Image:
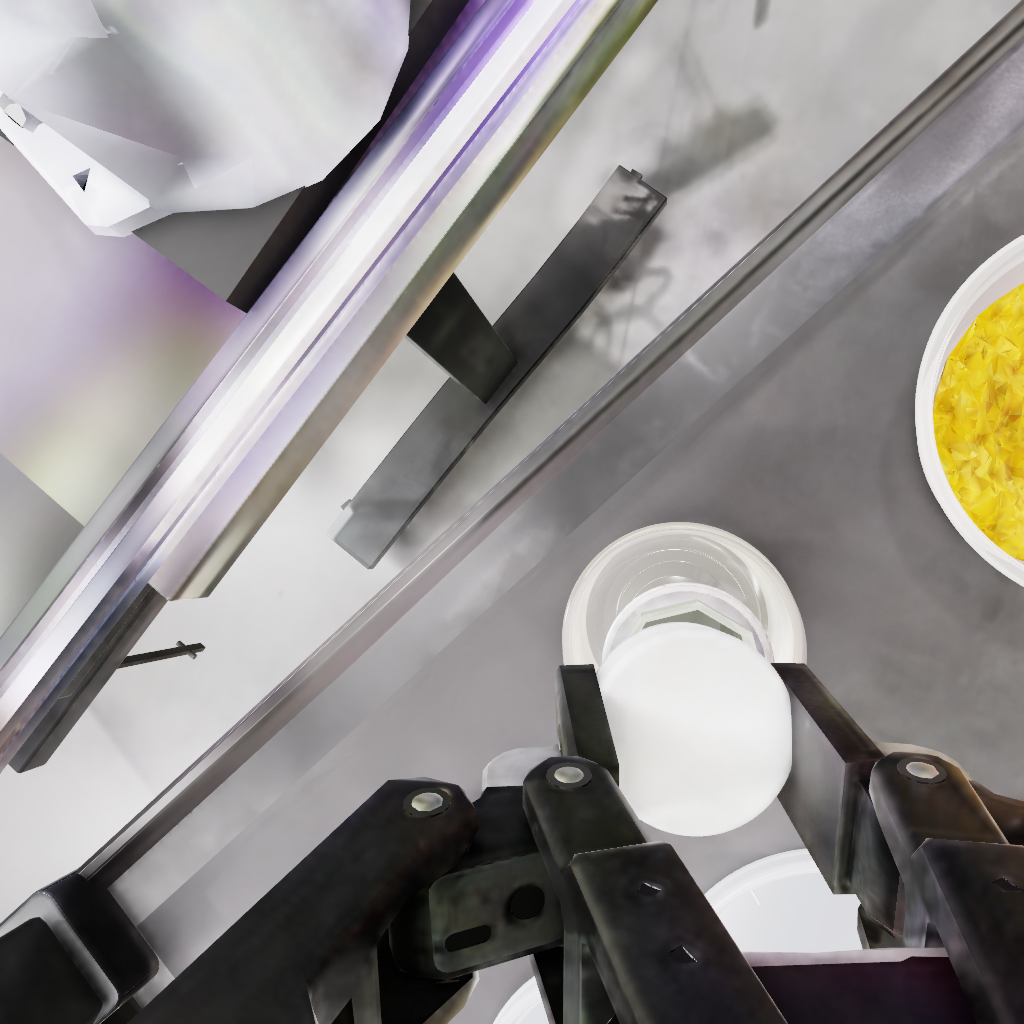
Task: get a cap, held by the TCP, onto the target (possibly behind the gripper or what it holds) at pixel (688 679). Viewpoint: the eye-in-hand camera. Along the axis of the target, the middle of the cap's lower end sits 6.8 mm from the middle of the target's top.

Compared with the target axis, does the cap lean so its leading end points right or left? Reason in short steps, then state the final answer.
Leading end at x=680, y=718
10 mm back along its center line: x=690, y=727
If it were straight, that would be at x=682, y=729
The difference has a component of 8.5 px right
At about 6.02 px/mm, that's 8.5 / 6.02 = 1.4 mm
Its rear end leans asin(1.4 / 10) = 8° that way, so its leading end points left
=> left

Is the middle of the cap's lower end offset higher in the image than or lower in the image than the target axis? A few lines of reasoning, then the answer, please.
Leading end at x=680, y=718, target at x=688, y=679
Gap along the axis ≈ 6.8 mm
Pushed straight on, it lands at x=679, y=711
Its miss has a component of 32.4 px toward the bottom of the picture
Scale that way ≈ 5.36 px/mm
Offset = 32.4 / 5.36 = 6.0 mm
=> lower

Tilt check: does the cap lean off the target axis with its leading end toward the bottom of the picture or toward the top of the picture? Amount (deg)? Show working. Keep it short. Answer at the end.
Leading end at x=680, y=718
10 mm back along its center line: x=690, y=727
If it were straight, that would be at x=682, y=729
The difference has a component of 2.1 px toward the top of the picture
At about 5.96 px/mm, that's 2.1 / 5.96 = 0.4 mm
Its rear end leans asin(0.4 / 10) = 2° that way, so its leading end points toward the bottom of the picture
=> down, 2°

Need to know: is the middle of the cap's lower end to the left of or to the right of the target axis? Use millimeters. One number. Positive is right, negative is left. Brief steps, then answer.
Leading end at x=680, y=718, target at x=688, y=679
Gap along the axis ≈ 6.8 mm
Pushed straight on, it lands at x=679, y=711
Its miss has a component of 9.3 px left
Scale that way ≈ 5.42 px/mm
Offset = 9.3 / 5.42 = 1.7 mm
=> -1.7

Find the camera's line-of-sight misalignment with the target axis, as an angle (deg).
8°

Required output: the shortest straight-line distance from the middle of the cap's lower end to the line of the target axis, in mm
6.3 mm
